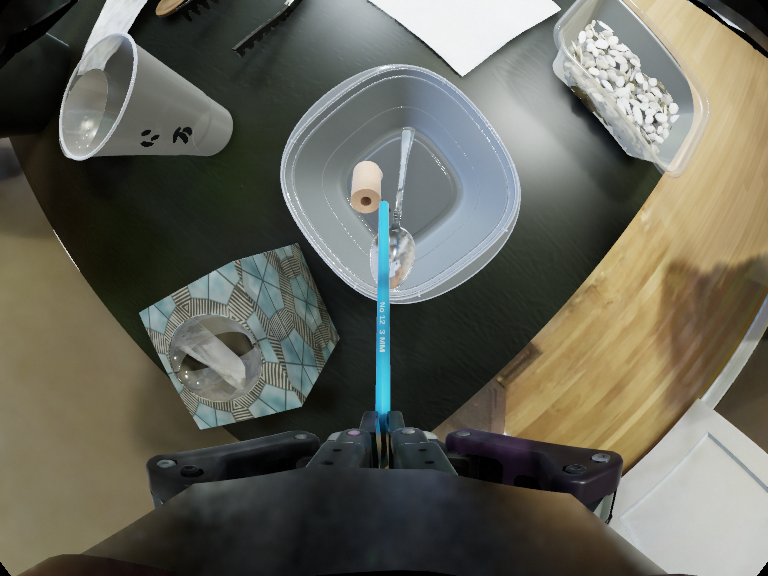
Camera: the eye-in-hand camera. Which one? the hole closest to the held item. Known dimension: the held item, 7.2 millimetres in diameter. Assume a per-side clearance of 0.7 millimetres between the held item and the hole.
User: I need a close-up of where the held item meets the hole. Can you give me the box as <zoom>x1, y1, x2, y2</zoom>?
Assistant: <zoom>340, 170, 440, 270</zoom>
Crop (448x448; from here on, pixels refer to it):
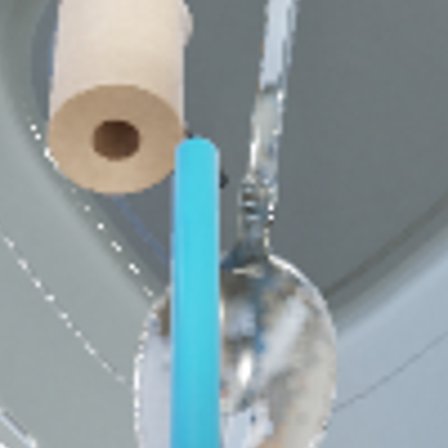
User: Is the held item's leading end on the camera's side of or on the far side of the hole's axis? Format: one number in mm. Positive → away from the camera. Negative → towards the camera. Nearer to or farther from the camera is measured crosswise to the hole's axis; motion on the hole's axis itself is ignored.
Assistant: -3.2
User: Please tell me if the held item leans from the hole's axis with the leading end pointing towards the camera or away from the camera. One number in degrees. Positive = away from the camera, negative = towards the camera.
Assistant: -5
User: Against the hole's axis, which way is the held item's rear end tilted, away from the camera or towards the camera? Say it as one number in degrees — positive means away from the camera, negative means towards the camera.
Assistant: 5
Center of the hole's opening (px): [115, 140]
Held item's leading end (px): [196, 151]
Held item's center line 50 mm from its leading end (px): [195, 379]
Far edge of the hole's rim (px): [116, 160]
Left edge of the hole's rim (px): [90, 140]
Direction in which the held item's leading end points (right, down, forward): [0.00, -0.82, 0.57]
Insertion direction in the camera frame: [-0.02, -0.76, 0.65]
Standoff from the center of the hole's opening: 8.1 mm
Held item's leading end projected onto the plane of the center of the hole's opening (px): [195, 124]
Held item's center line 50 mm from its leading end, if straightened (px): [205, 356]
